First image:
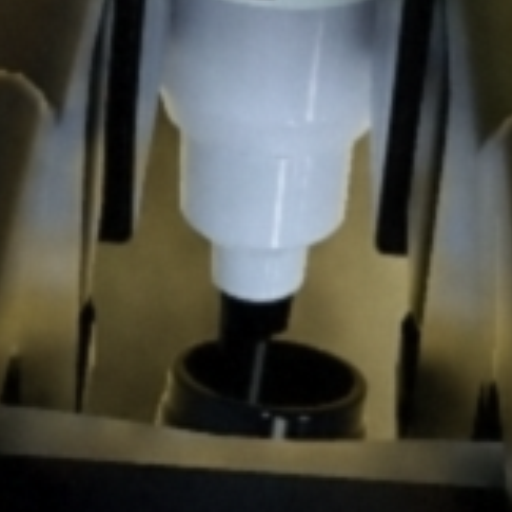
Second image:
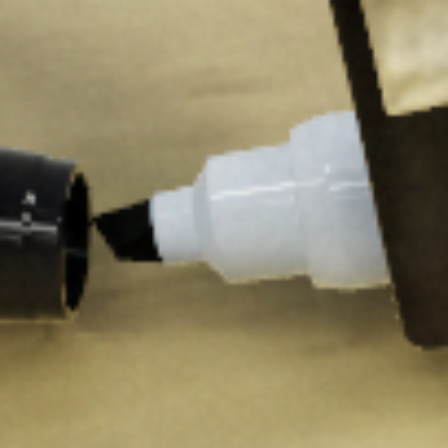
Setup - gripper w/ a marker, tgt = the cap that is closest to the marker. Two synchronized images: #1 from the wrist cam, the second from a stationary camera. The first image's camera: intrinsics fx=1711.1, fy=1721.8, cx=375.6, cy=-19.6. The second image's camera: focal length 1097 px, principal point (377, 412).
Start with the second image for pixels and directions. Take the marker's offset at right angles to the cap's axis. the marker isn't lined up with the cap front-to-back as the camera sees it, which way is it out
back, away from the camera
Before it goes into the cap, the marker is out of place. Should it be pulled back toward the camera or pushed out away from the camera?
Pulled back
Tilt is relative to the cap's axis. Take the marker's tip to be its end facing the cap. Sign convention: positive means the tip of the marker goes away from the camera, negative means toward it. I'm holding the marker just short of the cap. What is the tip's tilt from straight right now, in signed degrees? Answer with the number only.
5
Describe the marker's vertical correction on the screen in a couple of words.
Move it down
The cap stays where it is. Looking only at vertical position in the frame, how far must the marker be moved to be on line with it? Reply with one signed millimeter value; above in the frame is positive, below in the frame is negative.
-1.0 mm
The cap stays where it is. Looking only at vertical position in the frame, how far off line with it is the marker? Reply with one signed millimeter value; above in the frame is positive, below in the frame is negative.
+1.0 mm
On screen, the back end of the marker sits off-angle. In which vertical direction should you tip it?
Down
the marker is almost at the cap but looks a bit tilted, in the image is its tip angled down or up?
its tip is angled down.
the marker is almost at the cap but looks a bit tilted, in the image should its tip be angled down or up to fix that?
its tip should be angled up.
